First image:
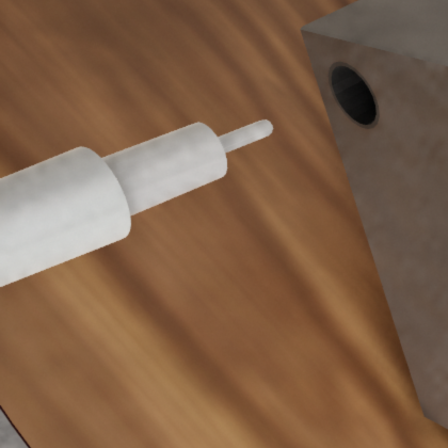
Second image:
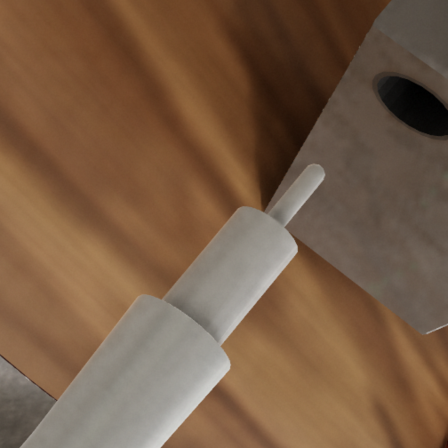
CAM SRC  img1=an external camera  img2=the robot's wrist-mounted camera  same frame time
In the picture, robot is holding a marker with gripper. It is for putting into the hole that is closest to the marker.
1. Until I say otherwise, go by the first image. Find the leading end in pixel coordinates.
(271, 125)

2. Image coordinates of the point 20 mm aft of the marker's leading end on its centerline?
(140, 177)

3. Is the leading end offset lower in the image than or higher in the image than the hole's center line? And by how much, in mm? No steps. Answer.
1.9 mm higher

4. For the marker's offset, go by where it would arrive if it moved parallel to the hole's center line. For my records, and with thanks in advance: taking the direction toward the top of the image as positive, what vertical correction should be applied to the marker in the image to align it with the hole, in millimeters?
-1.9 mm

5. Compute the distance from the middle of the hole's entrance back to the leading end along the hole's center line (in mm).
12.2

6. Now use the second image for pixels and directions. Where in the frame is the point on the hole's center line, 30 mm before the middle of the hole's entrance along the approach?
(244, 305)

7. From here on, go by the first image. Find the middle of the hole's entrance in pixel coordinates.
(353, 95)

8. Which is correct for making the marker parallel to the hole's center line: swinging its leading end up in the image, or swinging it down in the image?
up

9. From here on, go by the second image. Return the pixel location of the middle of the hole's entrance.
(414, 106)

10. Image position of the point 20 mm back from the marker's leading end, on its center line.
(212, 297)

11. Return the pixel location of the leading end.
(320, 167)

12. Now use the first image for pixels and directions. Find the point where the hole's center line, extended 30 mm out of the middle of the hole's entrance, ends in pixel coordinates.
(174, 192)

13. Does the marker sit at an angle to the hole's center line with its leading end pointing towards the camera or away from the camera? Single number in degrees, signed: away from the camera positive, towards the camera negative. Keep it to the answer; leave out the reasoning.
4

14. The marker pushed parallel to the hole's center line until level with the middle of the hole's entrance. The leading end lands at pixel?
(338, 89)

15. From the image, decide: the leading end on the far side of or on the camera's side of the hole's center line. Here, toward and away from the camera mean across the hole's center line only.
far side

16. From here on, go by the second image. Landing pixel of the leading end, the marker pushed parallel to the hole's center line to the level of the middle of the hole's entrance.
(388, 86)

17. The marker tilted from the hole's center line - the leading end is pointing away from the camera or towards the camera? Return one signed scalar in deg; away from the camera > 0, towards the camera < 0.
7
